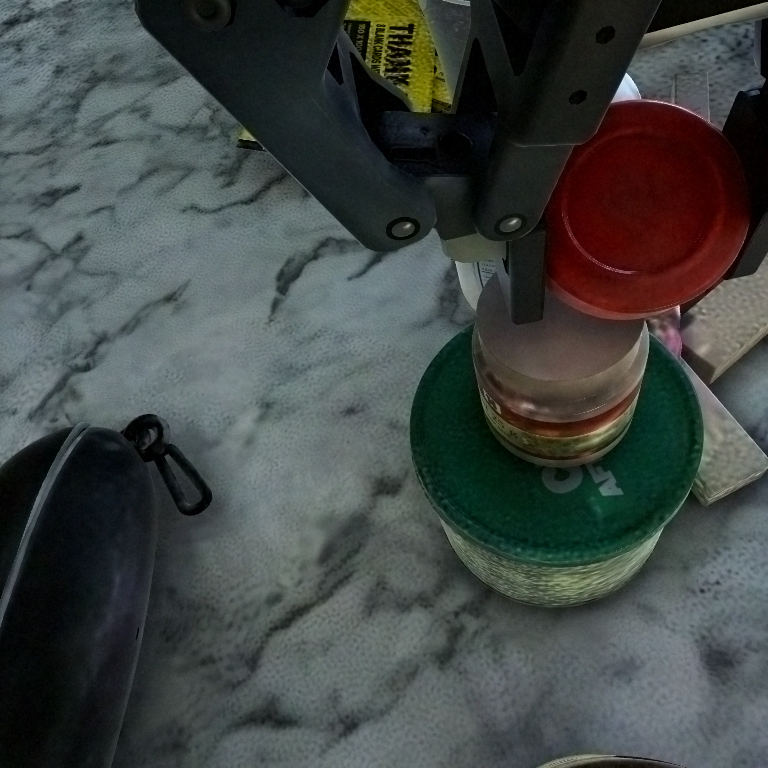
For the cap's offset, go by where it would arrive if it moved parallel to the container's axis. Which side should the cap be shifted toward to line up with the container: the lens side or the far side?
the lens side
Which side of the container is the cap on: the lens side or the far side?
the far side
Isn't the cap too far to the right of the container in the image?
Yes
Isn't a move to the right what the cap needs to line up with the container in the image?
No
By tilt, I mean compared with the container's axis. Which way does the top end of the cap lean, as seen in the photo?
Right
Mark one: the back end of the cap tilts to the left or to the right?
right
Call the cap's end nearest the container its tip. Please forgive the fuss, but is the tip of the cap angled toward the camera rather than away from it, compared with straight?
No
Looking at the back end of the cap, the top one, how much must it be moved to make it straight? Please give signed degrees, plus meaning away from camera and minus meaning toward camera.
+23°
